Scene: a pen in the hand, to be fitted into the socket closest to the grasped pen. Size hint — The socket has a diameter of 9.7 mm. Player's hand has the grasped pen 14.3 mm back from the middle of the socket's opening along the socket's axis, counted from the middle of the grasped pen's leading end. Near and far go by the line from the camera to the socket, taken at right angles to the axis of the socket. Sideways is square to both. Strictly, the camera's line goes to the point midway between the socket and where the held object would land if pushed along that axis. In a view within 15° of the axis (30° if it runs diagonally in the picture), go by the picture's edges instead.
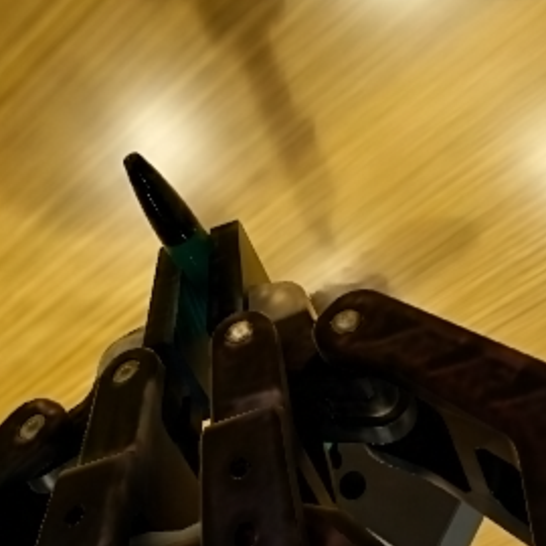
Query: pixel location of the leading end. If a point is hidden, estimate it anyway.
(333, 462)
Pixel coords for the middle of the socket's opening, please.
(352, 485)
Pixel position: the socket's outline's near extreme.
(361, 495)
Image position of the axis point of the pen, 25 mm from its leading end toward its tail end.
(309, 426)
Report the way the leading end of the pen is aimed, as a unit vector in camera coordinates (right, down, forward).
[0.40, 0.72, 0.57]
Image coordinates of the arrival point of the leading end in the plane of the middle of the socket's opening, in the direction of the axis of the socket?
(353, 485)
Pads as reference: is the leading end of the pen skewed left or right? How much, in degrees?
0 degrees
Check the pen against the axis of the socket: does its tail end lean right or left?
right
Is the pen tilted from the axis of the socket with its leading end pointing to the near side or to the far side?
far side
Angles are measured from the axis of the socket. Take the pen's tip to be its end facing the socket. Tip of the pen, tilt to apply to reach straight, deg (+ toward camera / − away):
12°
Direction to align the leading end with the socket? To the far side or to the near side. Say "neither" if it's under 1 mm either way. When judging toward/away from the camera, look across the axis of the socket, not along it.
neither
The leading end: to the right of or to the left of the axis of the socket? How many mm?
0 mm
